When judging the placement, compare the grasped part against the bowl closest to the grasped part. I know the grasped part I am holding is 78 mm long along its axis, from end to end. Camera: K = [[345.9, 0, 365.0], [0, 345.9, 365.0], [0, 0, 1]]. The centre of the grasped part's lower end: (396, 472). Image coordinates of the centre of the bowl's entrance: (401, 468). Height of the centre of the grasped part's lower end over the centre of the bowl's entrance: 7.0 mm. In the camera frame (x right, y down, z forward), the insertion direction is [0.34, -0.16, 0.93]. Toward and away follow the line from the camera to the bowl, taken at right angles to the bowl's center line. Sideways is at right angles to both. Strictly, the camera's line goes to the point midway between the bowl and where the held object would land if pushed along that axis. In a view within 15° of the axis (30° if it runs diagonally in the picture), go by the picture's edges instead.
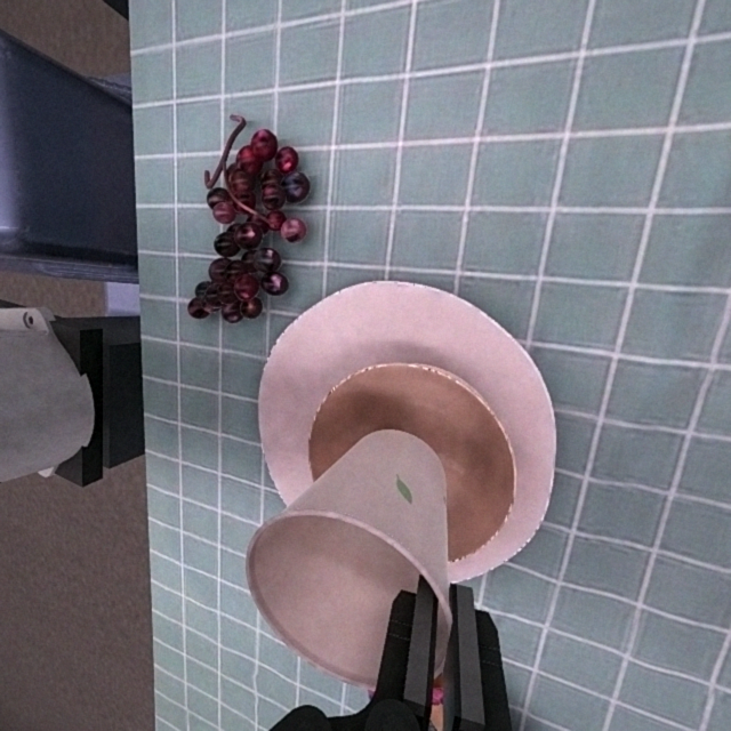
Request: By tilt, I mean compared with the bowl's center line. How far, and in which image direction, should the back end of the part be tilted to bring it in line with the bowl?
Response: 4° to the left

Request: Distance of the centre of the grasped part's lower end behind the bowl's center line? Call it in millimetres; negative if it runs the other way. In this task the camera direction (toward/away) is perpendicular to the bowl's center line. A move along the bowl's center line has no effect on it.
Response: -0.3

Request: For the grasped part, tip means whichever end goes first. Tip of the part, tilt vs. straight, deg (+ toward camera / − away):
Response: 6°

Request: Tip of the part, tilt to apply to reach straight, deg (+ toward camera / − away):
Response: -6°
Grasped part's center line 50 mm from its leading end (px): (366, 542)
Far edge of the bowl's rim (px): (359, 541)
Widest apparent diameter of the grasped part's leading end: 98 px
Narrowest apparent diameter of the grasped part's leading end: 79 px
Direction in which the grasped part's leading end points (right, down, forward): [0.32, -0.29, 0.90]
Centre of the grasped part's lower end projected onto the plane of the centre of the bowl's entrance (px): (399, 466)
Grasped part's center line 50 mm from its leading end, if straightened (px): (364, 528)
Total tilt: 8°
